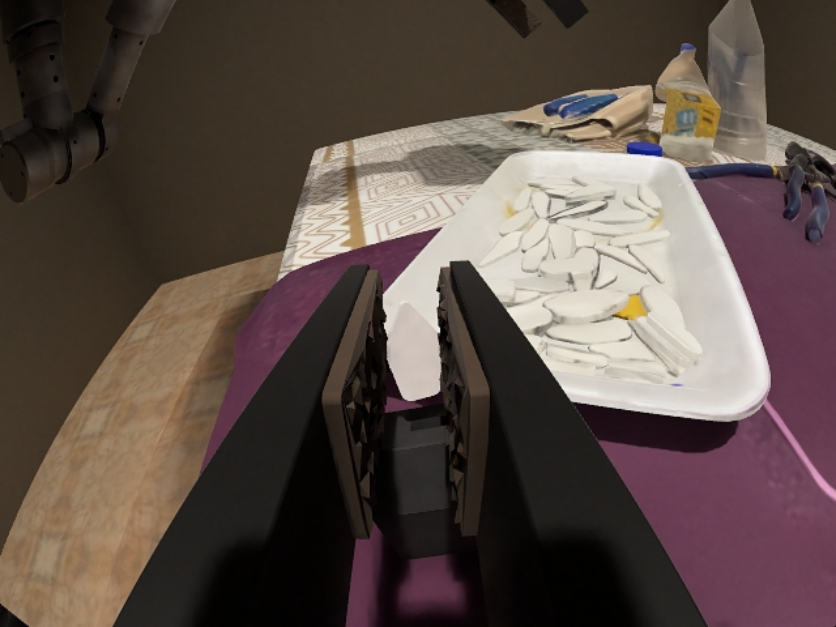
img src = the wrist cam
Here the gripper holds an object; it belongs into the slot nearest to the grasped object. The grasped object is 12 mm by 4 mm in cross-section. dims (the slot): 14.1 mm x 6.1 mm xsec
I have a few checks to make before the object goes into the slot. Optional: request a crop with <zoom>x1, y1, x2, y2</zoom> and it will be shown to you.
<zoom>300, 270, 540, 510</zoom>
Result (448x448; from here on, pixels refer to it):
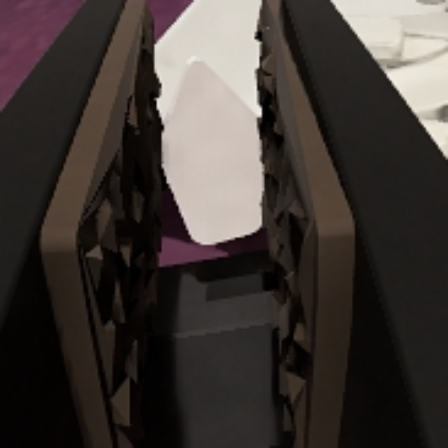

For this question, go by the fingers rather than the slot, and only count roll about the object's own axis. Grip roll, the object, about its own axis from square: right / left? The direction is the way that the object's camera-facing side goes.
Right

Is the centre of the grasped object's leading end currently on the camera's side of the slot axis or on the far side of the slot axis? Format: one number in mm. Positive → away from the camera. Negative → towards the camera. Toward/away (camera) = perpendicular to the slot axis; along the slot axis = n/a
0

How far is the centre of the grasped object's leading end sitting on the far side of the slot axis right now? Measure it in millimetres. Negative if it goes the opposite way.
0

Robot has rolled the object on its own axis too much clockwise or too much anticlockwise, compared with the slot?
anticlockwise

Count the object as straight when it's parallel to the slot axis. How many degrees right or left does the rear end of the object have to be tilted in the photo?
2° left.

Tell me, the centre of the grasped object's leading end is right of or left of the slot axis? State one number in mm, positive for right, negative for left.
-3

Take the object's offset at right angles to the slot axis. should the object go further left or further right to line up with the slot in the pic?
further right

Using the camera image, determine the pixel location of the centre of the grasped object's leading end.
(226, 235)

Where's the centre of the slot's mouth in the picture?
(263, 282)

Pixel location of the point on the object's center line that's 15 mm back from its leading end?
(206, 112)

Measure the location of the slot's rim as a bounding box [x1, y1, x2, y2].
[205, 262, 323, 301]

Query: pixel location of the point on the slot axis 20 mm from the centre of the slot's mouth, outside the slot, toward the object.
(233, 123)

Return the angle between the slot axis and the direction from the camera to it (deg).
67

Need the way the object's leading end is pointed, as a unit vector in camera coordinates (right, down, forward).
[0.16, 0.98, 0.13]

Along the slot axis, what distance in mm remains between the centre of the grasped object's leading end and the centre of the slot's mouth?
7 mm

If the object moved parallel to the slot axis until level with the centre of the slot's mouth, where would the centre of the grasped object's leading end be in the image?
(237, 287)

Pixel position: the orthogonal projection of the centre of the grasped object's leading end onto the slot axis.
(253, 229)
